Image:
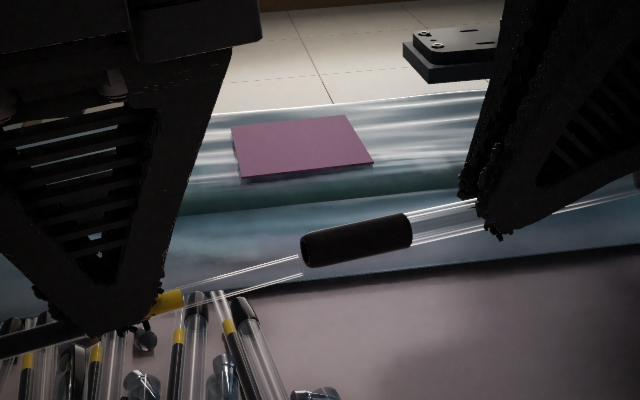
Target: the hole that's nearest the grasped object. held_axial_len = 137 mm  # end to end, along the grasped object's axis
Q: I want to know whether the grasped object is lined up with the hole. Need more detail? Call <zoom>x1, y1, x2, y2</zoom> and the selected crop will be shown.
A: <zoom>170, 160, 330, 320</zoom>
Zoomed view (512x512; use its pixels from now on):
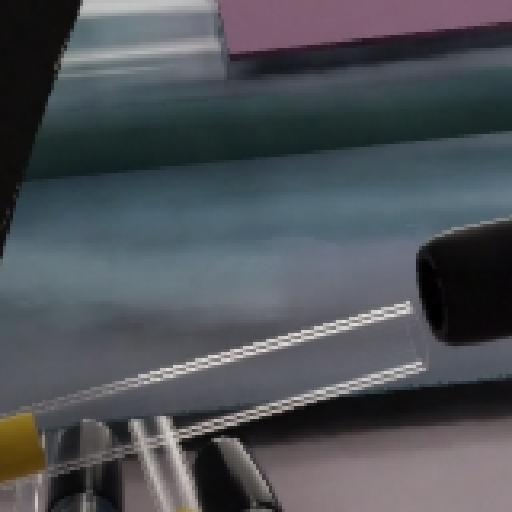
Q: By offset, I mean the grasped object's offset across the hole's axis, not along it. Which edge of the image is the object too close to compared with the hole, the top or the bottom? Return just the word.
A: bottom
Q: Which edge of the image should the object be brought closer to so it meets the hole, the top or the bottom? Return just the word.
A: top
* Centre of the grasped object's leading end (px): [416, 336]
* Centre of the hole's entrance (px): [433, 294]
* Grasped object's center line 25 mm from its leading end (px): [113, 420]
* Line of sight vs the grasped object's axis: 76.8 deg
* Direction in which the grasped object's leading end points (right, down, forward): [0.93, -0.24, 0.27]
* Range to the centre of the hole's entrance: 20.5 cm
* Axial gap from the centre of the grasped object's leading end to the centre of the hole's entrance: 2.4 mm
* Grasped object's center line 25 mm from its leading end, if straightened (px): [113, 419]
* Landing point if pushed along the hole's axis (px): [444, 328]
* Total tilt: 0.4 deg
